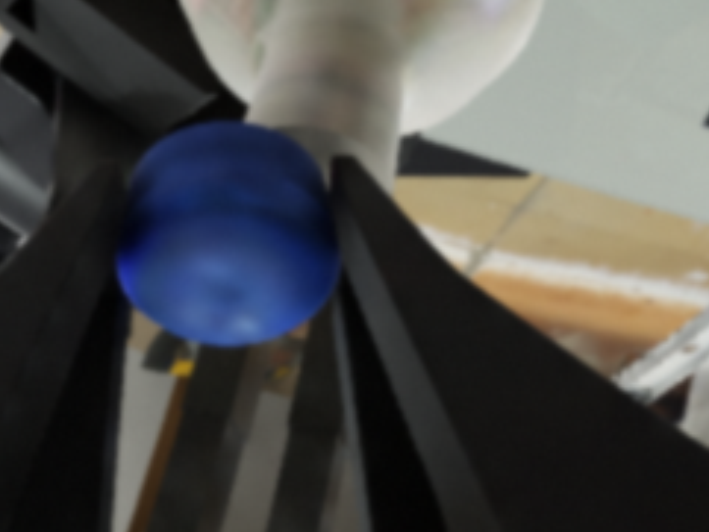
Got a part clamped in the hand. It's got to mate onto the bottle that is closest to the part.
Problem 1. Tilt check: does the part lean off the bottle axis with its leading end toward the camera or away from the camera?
Away
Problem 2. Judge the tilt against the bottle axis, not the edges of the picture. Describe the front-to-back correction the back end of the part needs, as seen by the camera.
Leaning away from the camera
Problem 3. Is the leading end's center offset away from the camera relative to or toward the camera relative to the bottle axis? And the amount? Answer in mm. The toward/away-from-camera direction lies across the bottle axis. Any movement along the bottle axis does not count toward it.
1.0 mm toward
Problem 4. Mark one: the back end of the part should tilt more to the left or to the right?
left
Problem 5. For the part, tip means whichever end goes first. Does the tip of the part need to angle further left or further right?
Further right
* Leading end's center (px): (227, 206)
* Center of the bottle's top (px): (311, 181)
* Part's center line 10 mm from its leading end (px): (228, 251)
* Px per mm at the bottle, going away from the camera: 4.1
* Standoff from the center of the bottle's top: 8.9 mm
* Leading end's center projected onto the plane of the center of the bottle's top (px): (242, 159)
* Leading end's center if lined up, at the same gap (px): (300, 229)
